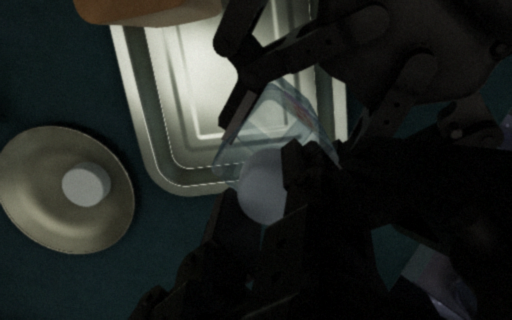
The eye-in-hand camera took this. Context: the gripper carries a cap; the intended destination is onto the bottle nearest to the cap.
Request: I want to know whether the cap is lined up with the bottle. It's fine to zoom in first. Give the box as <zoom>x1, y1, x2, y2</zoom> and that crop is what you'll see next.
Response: <zoom>190, 90, 330, 230</zoom>
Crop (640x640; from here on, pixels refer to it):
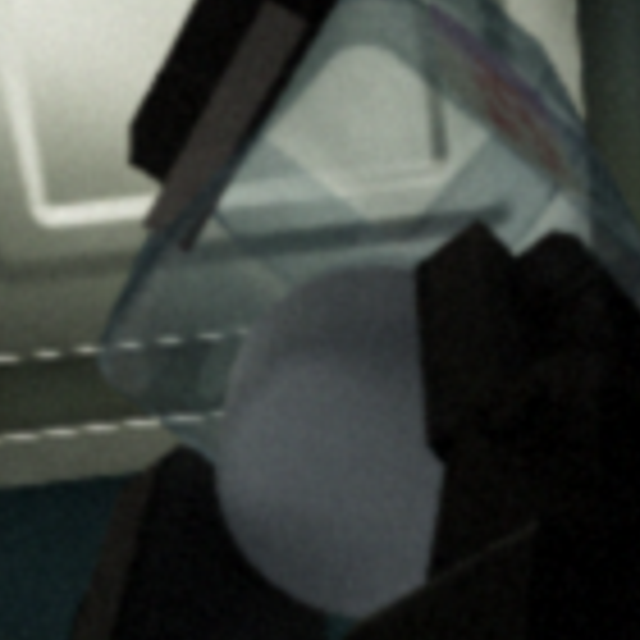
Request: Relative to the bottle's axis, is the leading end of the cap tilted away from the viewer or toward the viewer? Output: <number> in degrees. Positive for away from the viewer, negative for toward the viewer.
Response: -3
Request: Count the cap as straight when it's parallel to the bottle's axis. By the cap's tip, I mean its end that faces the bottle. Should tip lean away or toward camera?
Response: away
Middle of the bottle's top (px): (382, 359)
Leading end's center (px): (380, 406)
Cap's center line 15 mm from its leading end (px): (378, 482)
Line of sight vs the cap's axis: 26 deg
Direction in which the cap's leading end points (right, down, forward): [0.05, -0.39, 0.92]
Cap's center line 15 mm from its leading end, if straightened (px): (379, 473)
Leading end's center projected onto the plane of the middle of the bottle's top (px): (380, 358)
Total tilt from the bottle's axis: 3 deg
